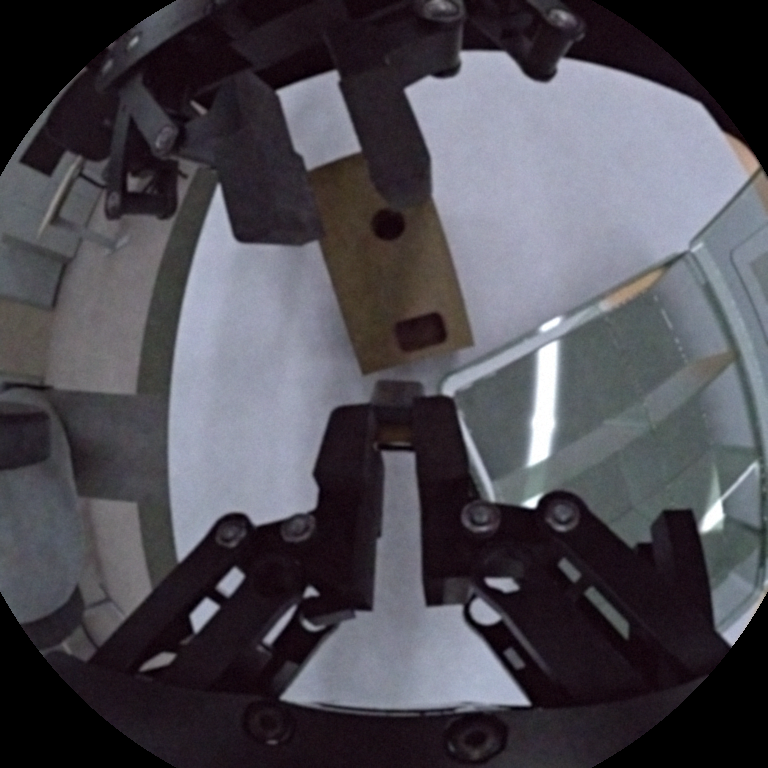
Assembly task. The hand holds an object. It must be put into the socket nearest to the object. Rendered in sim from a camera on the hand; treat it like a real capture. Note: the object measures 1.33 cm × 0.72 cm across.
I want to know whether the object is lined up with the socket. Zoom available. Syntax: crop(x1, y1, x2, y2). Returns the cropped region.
crop(290, 270, 520, 500)
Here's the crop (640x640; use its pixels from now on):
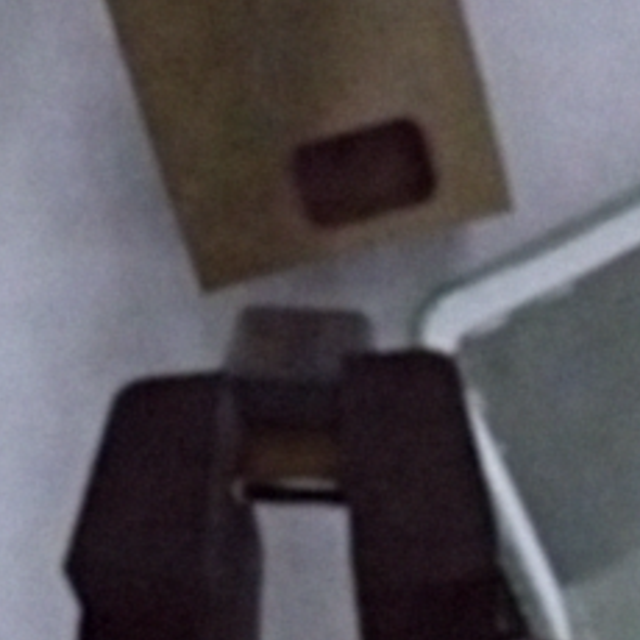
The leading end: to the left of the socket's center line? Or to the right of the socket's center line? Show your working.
Leading end at (303, 343), socket at (364, 174)
Gap along the axis ≈ 33.2 mm
Pushed straight in, it lands at (311, 251)
Its miss has a component of 51.8 px left
Scale that way ≈ 7.8 px/mm
Offset = 51.8 / 7.8 = 6.6 mm
So: left
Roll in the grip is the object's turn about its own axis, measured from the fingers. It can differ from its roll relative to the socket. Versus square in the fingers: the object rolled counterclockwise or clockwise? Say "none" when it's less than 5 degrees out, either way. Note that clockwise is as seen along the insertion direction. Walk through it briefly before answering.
Across its leading end, its midline runs from (231, 339) to (375, 347)
Square in the fingers, that would run from (232, 350) to (375, 336)
So it's rolled about 10° clockwise
So: clockwise
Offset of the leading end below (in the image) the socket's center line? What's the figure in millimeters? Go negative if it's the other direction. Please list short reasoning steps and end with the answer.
Leading end at (303, 343), socket at (364, 174)
Gap along the axis ≈ 33.2 mm
Pushed straight in, it lands at (311, 251)
Its miss has a component of 78.4 px toward the bottom of the picture
Scale that way ≈ 7.61 px/mm
Offset = 78.4 / 7.61 = 10.3 mm
So: 10.3
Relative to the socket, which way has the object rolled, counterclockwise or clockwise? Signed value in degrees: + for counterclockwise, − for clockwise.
-19
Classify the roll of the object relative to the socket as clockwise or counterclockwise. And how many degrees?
19 degrees clockwise
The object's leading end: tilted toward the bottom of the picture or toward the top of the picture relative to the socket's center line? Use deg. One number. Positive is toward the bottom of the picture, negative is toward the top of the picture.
-1
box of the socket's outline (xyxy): [284, 111, 442, 235]
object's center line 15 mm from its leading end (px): (298, 417)
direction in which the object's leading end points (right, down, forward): [0.07, -0.35, 0.94]
